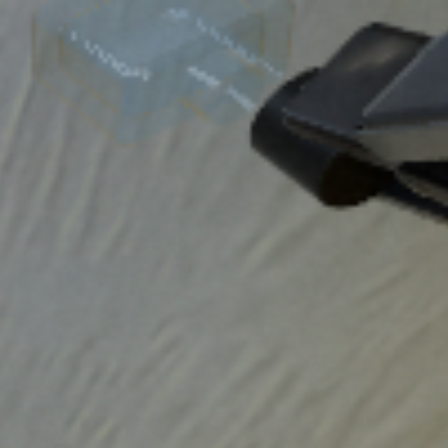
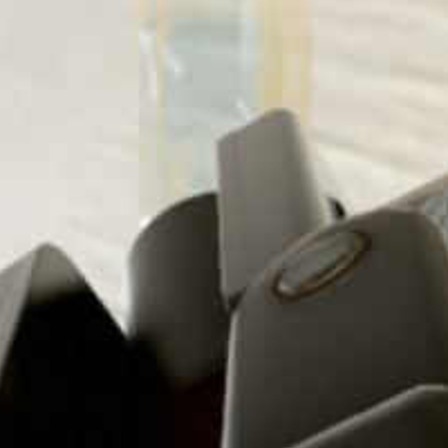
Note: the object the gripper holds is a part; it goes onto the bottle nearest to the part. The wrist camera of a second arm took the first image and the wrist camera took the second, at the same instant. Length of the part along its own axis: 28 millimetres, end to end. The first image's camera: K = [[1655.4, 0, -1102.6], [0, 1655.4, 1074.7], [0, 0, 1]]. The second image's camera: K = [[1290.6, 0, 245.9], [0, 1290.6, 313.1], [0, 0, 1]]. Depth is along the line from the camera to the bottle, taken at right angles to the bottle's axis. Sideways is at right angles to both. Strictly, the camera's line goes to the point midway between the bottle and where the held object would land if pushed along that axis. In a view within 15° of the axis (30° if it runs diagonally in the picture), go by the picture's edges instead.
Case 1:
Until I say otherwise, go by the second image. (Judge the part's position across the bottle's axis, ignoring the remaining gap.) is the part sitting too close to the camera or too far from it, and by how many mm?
too close to the camera, 3.4 mm
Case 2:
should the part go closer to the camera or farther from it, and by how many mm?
farther from the camera, 3.4 mm
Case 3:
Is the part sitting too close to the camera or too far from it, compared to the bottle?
Too close
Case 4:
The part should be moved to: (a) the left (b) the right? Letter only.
b
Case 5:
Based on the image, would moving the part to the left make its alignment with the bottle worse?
Yes
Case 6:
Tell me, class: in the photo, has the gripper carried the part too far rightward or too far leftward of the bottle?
It has carried it too far leftward.
